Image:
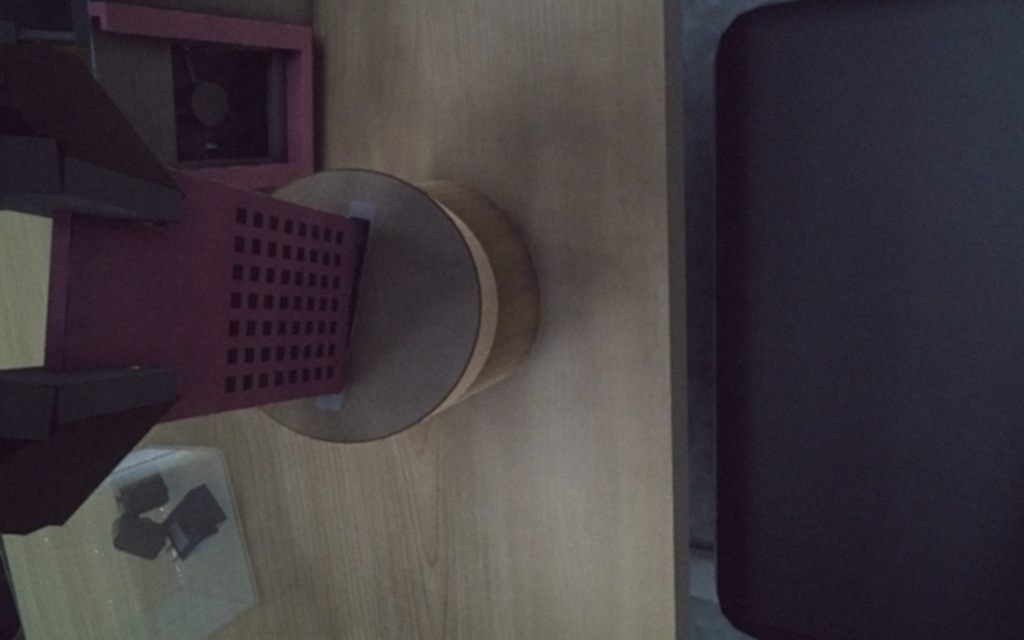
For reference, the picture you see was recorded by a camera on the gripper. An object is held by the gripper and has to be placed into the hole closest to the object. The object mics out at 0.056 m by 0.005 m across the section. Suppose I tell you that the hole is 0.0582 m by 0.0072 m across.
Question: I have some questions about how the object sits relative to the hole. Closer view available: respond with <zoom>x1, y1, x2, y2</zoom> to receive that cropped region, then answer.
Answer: <zoom>0, 90, 500, 590</zoom>
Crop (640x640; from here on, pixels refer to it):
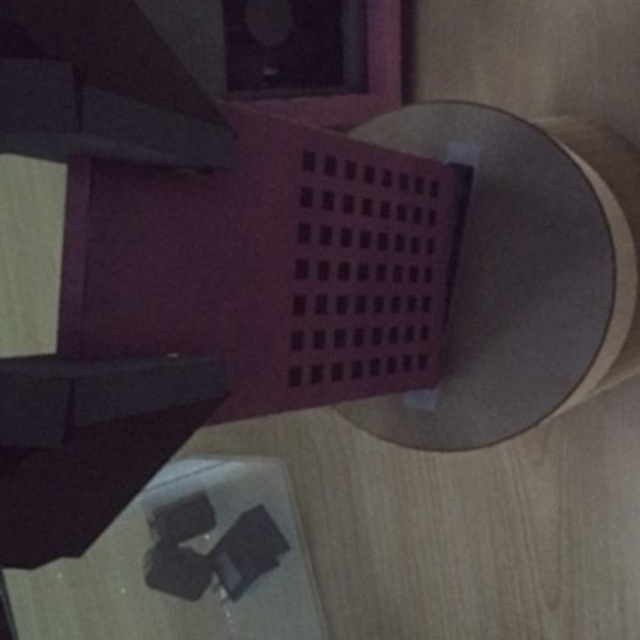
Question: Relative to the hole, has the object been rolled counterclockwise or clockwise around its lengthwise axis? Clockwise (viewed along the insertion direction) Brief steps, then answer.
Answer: Across its leading end, its midline runs from (434, 382) to (448, 168)
Matched to the hole, that would run from (423, 381) to (458, 169)
So it's rolled about 6° counterclockwise
=> counterclockwise
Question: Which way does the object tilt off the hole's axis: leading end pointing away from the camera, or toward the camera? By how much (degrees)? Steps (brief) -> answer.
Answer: If it were straight, the object would be seen about 19° from end-on
It's seen about 29° from end-on
Its tail end leans 29 - 19 = 10° away from the camera, so its leading end points toward the camera
=> 10° toward
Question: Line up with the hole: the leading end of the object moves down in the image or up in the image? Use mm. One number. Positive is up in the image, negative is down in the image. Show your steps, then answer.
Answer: Leading end at (441, 275), hole at (441, 276)
Gap along the axis ≈ 0.8 mm
Pushed straight in, it lands at (442, 275)
Its miss has a component of 0.3 px up in the image
Scale that way ≈ 3.92 px/mm
Offset = 0.3 / 3.92 = 0.1 mm
=> -0.1
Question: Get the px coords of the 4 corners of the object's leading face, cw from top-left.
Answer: (441, 168), (455, 168), (441, 383), (426, 381)
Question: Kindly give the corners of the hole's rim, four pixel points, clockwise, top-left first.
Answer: (448, 161), (475, 166), (435, 390), (408, 385)
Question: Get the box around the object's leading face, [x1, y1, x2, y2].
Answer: [426, 168, 455, 383]
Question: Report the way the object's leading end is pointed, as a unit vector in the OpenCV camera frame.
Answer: [0.28, 0.01, 0.96]
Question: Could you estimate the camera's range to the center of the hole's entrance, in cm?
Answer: 25.5 cm
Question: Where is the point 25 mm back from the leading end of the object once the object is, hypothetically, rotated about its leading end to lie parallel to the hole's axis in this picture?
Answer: (405, 273)
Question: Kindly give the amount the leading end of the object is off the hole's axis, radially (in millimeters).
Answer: 0.2
